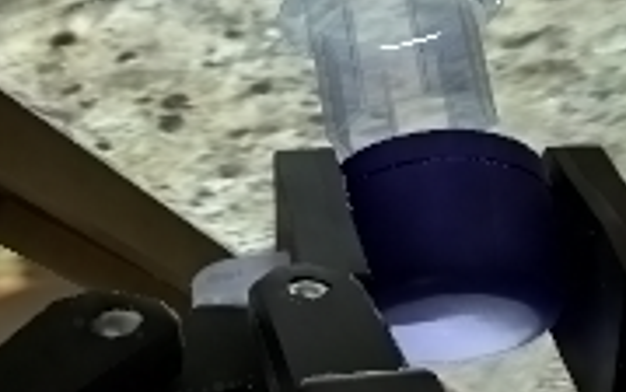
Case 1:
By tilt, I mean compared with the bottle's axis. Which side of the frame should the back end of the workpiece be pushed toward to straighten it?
Right
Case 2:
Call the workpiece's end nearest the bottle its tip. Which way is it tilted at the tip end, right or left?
right
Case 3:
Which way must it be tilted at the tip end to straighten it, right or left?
left
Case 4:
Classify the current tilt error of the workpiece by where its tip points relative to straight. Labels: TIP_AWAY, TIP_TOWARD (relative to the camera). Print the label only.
TIP_AWAY
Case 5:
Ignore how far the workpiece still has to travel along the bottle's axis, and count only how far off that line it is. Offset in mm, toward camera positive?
2.6 mm
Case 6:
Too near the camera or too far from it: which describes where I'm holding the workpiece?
Too near the camera.
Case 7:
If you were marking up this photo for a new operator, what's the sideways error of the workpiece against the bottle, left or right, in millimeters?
Right, 1.6 mm
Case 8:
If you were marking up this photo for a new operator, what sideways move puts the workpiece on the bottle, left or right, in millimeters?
Left, 1.6 mm
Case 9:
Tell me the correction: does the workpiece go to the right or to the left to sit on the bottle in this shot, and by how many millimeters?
To the left, 1.6 millimeters
